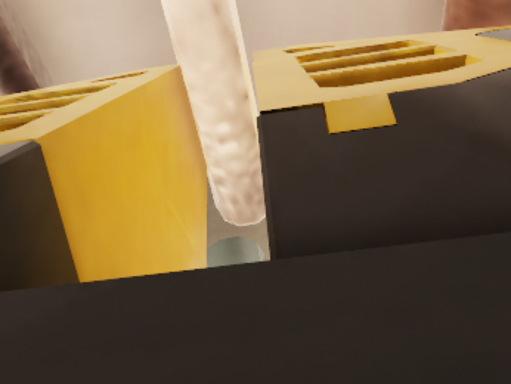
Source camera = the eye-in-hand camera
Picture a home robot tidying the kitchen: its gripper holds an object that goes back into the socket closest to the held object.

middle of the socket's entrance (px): [231, 260]
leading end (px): [246, 207]
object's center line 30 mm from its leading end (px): [207, 40]
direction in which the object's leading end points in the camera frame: [0.20, 0.73, 0.65]
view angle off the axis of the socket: 45 degrees
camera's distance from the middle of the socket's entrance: 13.8 cm

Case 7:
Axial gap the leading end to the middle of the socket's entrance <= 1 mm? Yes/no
no
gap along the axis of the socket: 12.3 mm
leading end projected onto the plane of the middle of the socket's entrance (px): [260, 270]

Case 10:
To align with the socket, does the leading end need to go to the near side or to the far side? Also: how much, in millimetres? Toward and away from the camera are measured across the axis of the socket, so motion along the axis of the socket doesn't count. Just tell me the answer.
far side, 3.2 mm

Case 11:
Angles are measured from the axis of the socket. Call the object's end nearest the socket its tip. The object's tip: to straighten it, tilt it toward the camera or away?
Toward, by 7°.

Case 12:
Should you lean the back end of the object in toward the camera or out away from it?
away

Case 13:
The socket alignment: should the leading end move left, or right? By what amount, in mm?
left, 3.7 mm

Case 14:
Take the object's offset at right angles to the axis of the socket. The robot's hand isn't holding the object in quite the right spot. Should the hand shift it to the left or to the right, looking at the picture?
It should shift it to the left.
